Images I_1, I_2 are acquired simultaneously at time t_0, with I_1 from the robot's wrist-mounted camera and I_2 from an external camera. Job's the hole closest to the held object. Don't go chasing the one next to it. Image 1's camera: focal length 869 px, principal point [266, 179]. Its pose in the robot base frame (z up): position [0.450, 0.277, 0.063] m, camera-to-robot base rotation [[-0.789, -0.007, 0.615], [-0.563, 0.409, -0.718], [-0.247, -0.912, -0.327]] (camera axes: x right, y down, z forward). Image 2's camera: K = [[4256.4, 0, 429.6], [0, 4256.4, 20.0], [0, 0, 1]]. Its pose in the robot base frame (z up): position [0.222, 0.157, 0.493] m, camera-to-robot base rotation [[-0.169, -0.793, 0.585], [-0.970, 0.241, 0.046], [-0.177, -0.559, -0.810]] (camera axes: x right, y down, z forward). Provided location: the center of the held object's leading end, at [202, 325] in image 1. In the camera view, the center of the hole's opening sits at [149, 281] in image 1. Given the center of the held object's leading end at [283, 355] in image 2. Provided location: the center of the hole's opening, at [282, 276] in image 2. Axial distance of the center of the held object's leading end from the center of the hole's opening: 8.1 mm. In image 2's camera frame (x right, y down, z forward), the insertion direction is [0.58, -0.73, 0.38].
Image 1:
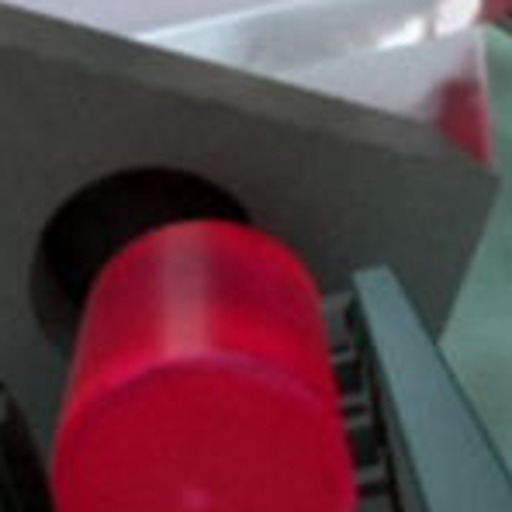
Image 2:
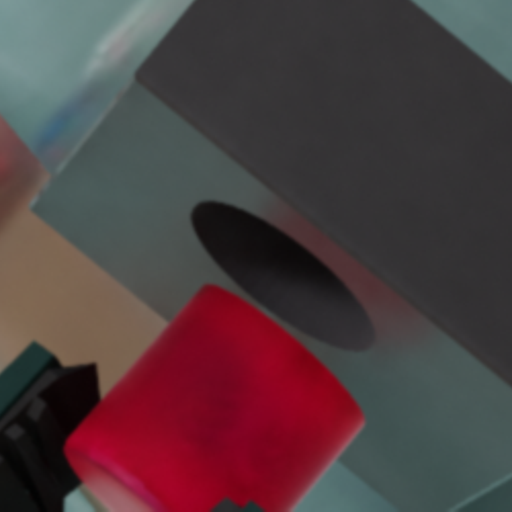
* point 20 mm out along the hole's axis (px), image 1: [153, 357]
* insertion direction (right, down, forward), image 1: [-0.15, -0.30, 0.94]
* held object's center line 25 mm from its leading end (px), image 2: [159, 496]
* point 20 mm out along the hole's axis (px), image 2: [192, 390]
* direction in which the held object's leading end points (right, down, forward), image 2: [0.64, -0.72, 0.27]
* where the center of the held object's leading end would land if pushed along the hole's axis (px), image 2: [319, 309]
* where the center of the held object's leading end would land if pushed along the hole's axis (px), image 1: [198, 296]
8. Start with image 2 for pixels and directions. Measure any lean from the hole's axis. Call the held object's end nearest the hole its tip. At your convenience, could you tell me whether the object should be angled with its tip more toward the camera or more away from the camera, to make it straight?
Away
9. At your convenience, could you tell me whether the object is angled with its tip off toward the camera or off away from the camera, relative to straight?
Toward
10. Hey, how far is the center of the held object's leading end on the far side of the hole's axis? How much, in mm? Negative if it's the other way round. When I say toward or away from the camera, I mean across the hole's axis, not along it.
1.1
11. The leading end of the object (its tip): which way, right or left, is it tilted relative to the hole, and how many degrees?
Right, 3°
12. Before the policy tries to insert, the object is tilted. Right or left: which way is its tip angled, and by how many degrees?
Right, 3 degrees
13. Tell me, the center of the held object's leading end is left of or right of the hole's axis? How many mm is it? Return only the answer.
right, 6.6 mm
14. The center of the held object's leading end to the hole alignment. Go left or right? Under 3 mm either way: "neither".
left
